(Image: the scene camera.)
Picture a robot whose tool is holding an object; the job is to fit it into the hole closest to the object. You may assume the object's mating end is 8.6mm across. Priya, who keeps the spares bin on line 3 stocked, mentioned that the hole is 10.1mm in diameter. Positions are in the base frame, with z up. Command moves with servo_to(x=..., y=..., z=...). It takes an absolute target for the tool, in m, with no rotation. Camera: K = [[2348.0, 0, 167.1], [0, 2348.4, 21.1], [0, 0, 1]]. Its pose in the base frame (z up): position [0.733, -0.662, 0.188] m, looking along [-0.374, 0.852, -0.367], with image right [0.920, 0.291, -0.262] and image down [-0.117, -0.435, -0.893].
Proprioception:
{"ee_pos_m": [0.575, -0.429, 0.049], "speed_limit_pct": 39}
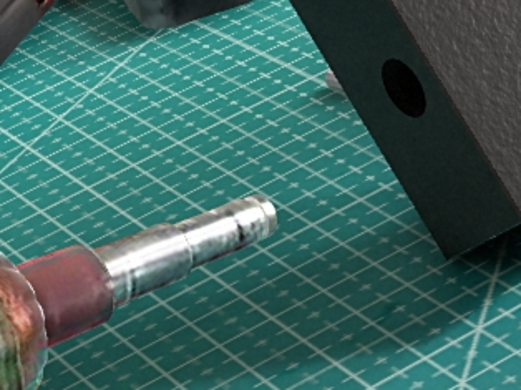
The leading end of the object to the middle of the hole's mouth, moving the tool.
servo_to(x=0.592, y=-0.404, z=0.055)
